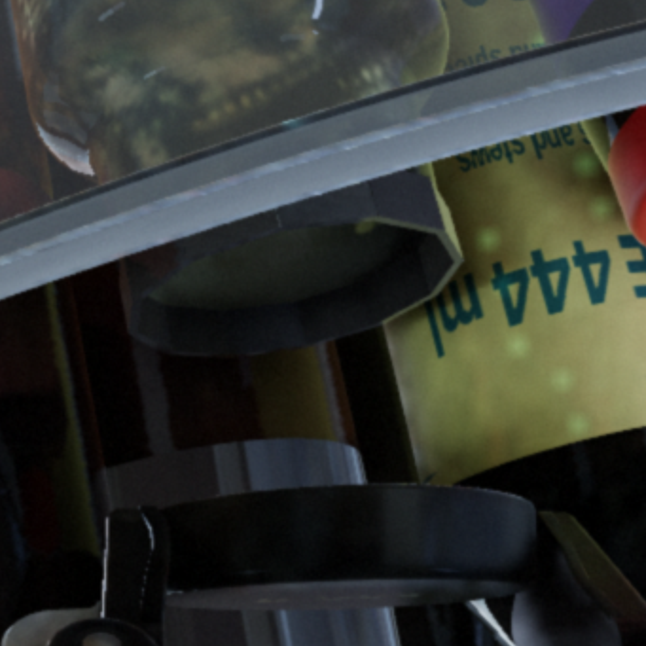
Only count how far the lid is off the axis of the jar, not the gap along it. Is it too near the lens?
No
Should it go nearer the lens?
Yes
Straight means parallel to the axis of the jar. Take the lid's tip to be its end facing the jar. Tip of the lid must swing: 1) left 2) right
1
